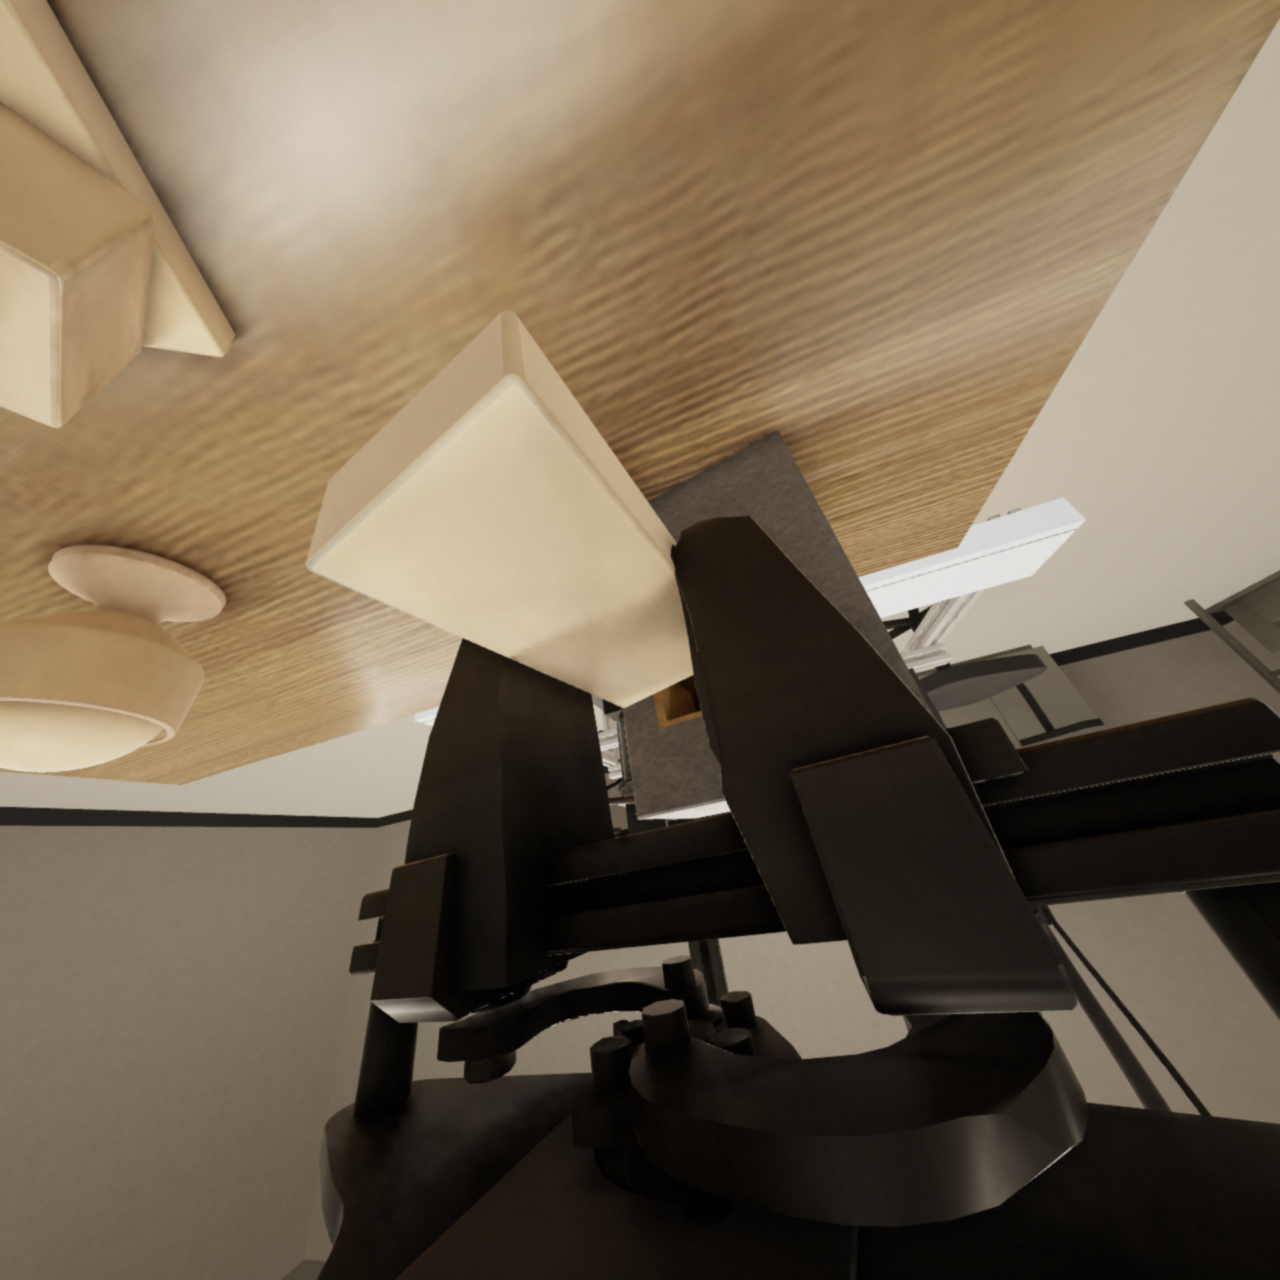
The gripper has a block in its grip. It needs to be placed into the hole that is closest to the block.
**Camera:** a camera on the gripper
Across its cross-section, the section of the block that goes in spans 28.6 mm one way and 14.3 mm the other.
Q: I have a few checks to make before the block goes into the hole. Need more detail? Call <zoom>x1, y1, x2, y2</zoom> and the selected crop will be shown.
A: <zoom>280, 320, 970, 1010</zoom>
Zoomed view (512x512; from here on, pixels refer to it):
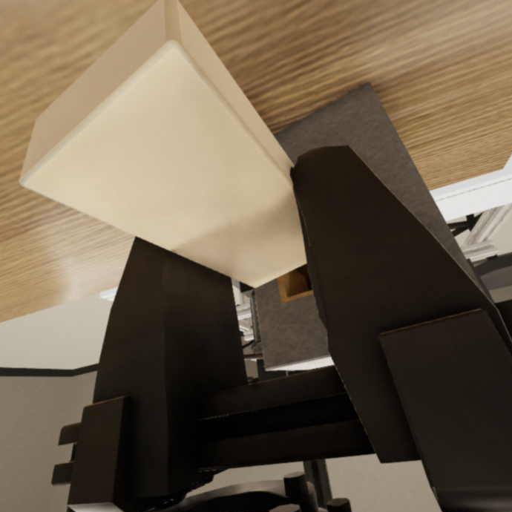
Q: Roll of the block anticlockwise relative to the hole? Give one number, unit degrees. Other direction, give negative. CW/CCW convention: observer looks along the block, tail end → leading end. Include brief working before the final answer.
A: Across its leading end, its midline runs from (250, 269) to (333, 226)
Matched to the hole, that would run from (249, 263) to (335, 231)
So it's rolled about 8° anticlockwise
Answer: +8
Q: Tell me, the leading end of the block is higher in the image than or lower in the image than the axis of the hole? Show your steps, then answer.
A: Leading end at (289, 248), hole at (318, 265)
Gap along the axis ≈ 29.3 mm
Pushed straight in, it lands at (322, 274)
Its miss has a component of 9.2 px toward the bottom of the picture
Scale that way ≈ 2.5 px/mm
Offset = 9.2 / 2.5 = 3.7 mm
Answer: lower
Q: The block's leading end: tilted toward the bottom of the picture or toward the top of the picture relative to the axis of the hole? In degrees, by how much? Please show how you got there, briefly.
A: Leading end at (289, 248)
50 mm back along its center line: (156, 140)
If it were straight, that would be at (155, 142)
The difference has a component of 0.8 px toward the top of the picture
At about 5.01 px/mm, that's 0.8 / 5.01 = 0.2 mm
Its tail end leans asin(0.2 / 50) = 0° that way
Answer: 0°
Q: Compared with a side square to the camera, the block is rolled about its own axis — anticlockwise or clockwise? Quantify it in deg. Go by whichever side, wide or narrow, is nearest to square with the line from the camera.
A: clockwise, 27°
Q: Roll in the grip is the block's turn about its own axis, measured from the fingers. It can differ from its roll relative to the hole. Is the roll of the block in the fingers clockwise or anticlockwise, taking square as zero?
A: anticlockwise
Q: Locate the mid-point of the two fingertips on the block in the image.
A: (249, 207)
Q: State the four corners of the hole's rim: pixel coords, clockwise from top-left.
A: (279, 259), (351, 232), (365, 273), (286, 297)
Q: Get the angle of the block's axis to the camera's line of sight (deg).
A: 32°
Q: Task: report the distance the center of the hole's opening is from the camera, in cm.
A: 11.1 cm
